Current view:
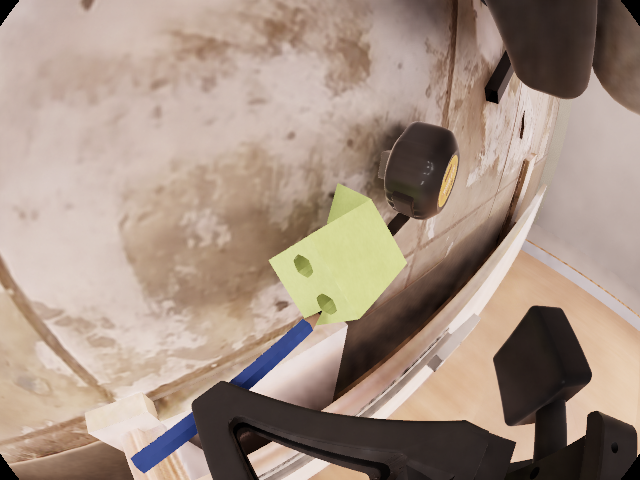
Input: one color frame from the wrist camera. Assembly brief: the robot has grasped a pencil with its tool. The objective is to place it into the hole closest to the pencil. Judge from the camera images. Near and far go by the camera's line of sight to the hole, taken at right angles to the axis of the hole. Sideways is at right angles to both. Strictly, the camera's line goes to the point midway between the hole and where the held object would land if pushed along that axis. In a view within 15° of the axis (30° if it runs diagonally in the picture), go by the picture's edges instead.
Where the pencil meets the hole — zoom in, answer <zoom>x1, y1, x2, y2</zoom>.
<zoom>250, 250, 350, 350</zoom>
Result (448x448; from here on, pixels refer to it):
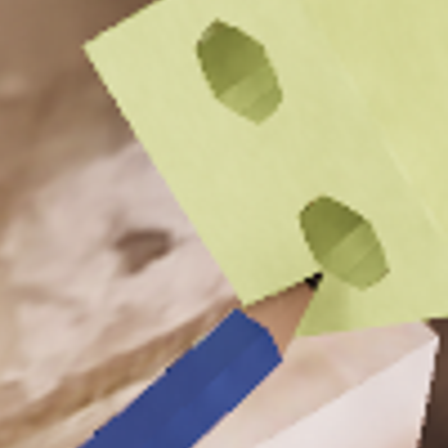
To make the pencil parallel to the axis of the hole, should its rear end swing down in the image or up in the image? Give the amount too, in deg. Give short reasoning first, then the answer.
Leading end at [324, 272]
20 mm back along its center line: [186, 401]
If it were straight, that would be at [181, 396]
The difference has a component of 6.2 px down in the image
At about 11.44 px/mm, that's 6.2 / 11.44 = 0.5 mm
Its rear end leans asin(0.5 / 20) = 1° that way, so its leading end points up in the image
Final answer: Up, 1 degree
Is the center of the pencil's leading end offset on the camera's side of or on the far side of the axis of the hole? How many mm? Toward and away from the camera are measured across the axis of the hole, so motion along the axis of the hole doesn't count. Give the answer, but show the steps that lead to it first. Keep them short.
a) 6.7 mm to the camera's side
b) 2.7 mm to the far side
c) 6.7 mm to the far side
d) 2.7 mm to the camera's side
Leading end at [324, 272], hole at [342, 243]
Gap along the axis ≈ 2.0 mm
Pushed straight in, it lands at [336, 260]
Its miss has a component of 16.2 px away from the camera
Scale that way ≈ 5.92 px/mm
Offset = 16.2 / 5.92 = 2.7 mm
Final answer: b
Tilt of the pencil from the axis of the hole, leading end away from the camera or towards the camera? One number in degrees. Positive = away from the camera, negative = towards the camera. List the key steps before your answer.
If it were straight, the pencil would be seen about 56° from end-on
It's seen about 56° from end-on
Its rear end leans 56 - 56 = 0°
Final answer: 0
